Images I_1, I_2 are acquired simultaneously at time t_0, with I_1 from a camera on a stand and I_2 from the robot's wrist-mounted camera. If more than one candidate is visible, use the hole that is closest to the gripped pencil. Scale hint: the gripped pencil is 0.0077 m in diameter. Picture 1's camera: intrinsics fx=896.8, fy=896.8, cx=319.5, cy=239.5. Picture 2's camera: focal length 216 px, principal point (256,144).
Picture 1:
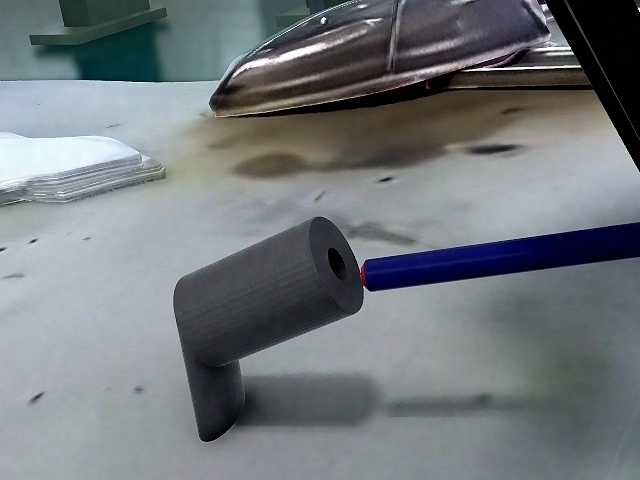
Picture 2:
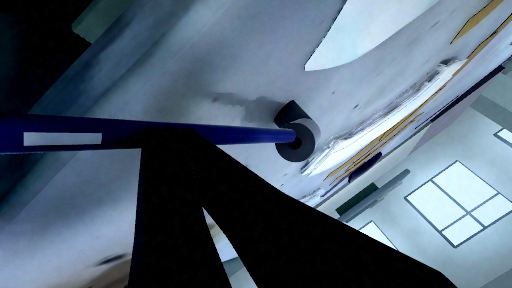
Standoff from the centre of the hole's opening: 5.0 mm
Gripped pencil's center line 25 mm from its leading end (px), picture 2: (267,135)

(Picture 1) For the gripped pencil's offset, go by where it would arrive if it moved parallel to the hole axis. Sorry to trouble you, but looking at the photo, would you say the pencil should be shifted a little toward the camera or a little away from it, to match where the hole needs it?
away
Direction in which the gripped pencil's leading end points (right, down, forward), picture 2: [0.62, -0.03, 0.79]

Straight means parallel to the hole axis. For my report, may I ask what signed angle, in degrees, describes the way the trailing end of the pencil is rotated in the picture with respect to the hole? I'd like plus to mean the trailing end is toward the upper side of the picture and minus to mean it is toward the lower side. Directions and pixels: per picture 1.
-15°

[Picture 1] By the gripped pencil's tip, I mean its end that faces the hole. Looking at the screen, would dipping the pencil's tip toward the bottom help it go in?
Yes
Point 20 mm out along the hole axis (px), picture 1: (411,232)
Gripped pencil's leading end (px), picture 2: (291,135)
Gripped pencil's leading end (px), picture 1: (360,276)
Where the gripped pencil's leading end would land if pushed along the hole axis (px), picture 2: (293,134)
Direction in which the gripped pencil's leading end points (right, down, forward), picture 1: [-0.97, 0.14, 0.21]
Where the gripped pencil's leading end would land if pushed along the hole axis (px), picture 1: (342,284)
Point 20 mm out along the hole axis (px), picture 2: (287,149)
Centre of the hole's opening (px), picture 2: (294,142)
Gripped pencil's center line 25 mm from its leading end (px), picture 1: (468,262)

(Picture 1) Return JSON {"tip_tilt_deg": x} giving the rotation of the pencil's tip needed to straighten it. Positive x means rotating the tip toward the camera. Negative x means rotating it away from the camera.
{"tip_tilt_deg": -12}
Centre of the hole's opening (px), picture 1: (337,264)
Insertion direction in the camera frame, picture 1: [-0.84, 0.37, 0.40]

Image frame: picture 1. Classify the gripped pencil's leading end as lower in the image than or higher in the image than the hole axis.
Lower

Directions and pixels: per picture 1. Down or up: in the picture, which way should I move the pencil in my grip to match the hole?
up

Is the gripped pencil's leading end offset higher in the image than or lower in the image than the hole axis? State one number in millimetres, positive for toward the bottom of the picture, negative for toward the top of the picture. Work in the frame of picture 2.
-5.1
